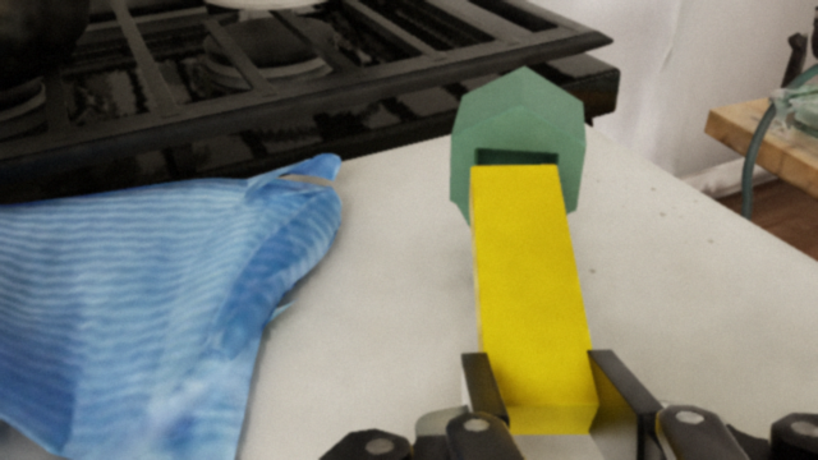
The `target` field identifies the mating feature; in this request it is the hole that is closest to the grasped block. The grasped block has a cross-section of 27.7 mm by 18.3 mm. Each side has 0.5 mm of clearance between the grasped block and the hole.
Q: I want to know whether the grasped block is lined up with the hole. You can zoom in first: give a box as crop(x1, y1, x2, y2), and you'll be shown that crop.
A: crop(300, 40, 720, 460)
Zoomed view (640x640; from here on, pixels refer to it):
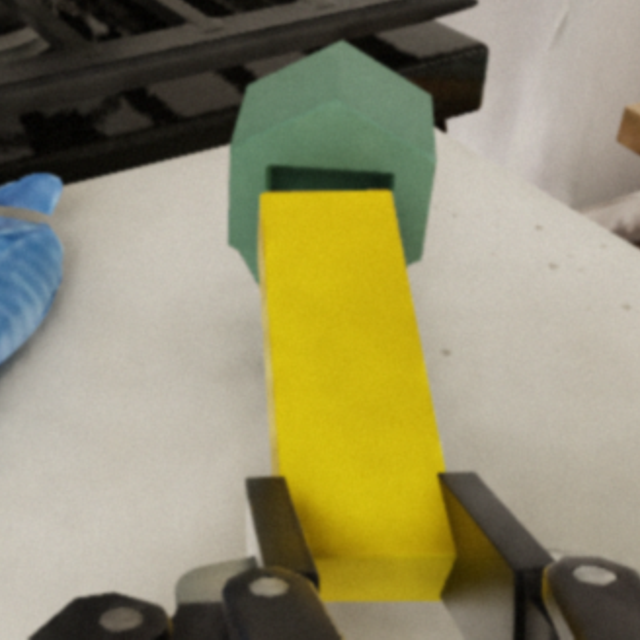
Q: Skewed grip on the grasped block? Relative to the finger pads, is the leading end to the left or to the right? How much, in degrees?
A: 3° right
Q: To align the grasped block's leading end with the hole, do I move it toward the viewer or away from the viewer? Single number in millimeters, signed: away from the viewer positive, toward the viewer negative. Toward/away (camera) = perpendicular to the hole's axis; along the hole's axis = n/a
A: 4
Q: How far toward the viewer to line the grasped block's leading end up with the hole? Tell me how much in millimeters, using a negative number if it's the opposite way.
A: -4
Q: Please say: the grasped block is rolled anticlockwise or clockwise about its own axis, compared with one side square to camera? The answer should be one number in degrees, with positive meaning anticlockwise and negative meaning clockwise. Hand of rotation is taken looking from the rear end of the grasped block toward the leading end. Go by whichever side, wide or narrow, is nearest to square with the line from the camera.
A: -10
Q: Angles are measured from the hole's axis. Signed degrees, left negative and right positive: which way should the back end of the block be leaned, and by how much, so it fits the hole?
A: -9°
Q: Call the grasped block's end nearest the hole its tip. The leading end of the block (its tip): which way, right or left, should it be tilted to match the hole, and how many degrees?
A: Right, 9°
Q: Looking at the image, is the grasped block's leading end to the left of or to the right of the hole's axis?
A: Left
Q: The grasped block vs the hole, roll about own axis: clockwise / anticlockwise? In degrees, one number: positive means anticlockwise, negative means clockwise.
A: 0
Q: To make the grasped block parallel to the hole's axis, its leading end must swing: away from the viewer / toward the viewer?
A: Away
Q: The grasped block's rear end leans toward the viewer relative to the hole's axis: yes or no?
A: No
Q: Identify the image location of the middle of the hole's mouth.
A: (327, 206)
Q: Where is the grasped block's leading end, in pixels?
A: (322, 219)
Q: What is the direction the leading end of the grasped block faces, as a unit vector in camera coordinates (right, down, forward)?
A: [0.01, -0.76, 0.65]
